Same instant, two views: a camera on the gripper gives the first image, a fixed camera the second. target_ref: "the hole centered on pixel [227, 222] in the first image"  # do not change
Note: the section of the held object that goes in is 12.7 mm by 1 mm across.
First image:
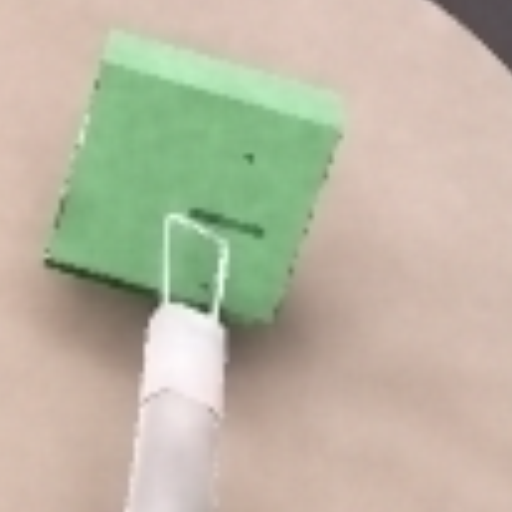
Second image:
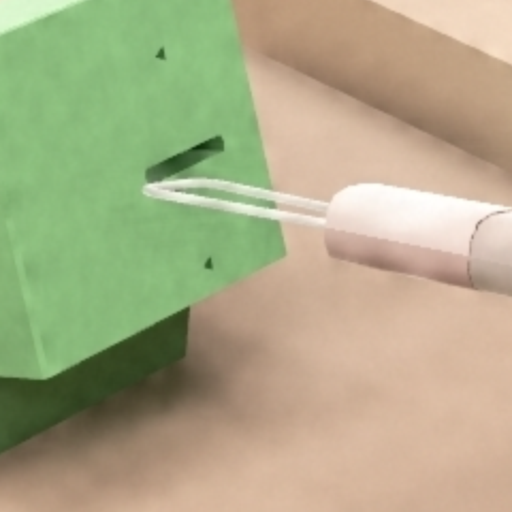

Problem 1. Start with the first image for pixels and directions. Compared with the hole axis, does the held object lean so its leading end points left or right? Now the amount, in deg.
Right, 1°
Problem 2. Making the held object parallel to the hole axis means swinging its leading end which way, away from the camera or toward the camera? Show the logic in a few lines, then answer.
If it were straight, the held object would be seen about 27° from end-on
It's seen about 36° from end-on
Its tail end leans 36 - 27 = 9° away from the camera, so its leading end points toward the camera
=> Away
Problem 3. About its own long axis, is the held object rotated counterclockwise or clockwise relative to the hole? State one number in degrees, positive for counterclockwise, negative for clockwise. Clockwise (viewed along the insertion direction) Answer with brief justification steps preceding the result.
Across its leading end, its midline runs from (169, 211) to (224, 239)
Matched to the hole, that would run from (166, 217) to (228, 233)
So it's rolled about 14° clockwise
=> -14
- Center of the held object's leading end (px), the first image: (197, 225)
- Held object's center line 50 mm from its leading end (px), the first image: (178, 428)
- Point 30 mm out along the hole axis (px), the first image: (223, 309)
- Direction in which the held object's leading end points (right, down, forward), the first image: [0.13, -0.53, 0.84]
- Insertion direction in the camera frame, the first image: [0.12, -0.38, 0.92]
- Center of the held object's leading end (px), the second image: (167, 184)
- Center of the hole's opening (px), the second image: (185, 159)
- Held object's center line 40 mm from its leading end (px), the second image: (440, 241)
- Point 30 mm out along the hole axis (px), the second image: (374, 162)
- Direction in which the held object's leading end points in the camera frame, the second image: [-0.79, -0.12, 0.61]
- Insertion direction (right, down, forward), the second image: [-0.74, 0.03, 0.67]
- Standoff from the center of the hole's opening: 1.3 mm
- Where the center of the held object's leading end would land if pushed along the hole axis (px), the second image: (159, 184)
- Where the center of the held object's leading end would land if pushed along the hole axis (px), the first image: (197, 222)
